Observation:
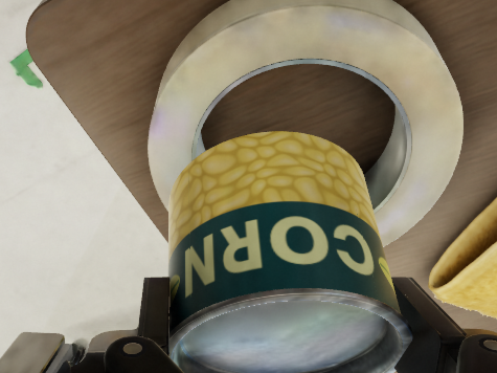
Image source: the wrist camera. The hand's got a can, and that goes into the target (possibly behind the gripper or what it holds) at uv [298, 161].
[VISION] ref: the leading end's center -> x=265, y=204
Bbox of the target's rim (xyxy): [195, 63, 407, 238]
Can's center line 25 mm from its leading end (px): x=273, y=266
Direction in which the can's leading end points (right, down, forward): [0.00, -0.80, 0.59]
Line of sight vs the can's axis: 49°
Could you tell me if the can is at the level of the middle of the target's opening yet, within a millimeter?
No
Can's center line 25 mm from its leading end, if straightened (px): x=266, y=255
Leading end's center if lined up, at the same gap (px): x=303, y=215
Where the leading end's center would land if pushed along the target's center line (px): x=264, y=151
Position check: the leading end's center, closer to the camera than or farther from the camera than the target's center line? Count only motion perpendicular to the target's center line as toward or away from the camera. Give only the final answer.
Closer
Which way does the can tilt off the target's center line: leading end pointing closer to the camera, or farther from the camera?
Closer
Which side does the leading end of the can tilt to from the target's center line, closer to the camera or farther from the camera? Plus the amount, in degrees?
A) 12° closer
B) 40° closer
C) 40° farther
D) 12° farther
A
